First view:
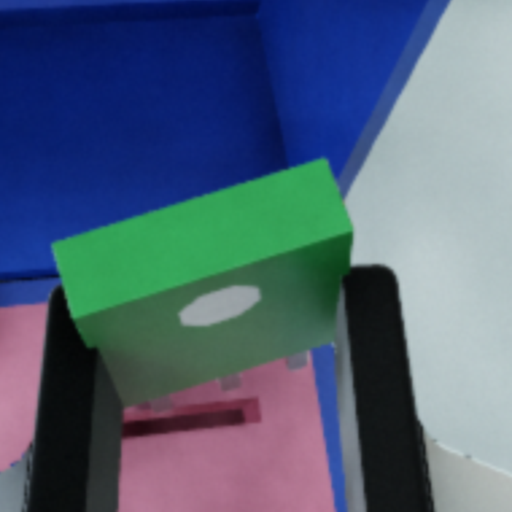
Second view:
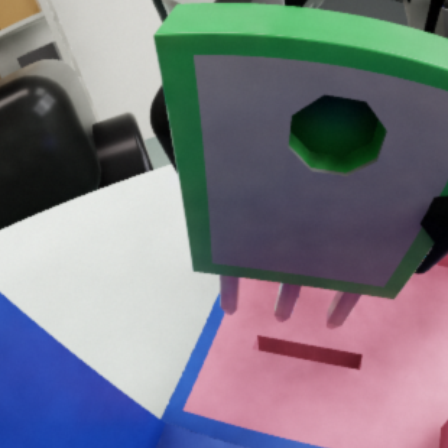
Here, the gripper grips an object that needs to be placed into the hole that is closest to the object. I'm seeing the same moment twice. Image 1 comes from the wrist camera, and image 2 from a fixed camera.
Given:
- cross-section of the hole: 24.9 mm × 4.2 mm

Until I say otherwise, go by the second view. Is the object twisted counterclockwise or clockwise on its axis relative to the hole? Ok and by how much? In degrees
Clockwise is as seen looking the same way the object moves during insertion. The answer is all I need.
9° counterclockwise

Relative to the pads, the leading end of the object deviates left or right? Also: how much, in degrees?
1° left

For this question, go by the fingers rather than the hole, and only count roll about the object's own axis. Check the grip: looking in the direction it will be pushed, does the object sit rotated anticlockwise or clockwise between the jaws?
It sits rotated anticlockwise between the jaws.

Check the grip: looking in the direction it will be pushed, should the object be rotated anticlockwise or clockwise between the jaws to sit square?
It should be rotated clockwise between the jaws.

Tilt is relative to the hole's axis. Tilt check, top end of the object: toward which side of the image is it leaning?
Right

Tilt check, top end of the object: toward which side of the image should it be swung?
Left

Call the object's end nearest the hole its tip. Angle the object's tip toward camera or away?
toward

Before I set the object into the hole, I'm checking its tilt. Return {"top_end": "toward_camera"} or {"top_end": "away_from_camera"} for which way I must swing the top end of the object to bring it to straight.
{"top_end": "away_from_camera"}
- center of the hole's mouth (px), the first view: (183, 418)
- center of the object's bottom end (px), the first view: (230, 387)
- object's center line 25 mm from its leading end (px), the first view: (219, 330)
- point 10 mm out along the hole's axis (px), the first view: (192, 410)
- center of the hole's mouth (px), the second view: (307, 352)
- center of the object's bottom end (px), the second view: (280, 319)
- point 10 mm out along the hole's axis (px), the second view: (309, 324)
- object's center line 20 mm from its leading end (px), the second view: (298, 259)
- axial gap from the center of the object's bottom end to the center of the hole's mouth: 13.1 mm
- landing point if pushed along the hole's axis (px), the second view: (281, 356)
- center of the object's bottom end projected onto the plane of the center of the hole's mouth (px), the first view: (215, 400)

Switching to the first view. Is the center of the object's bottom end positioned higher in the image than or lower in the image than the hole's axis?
higher
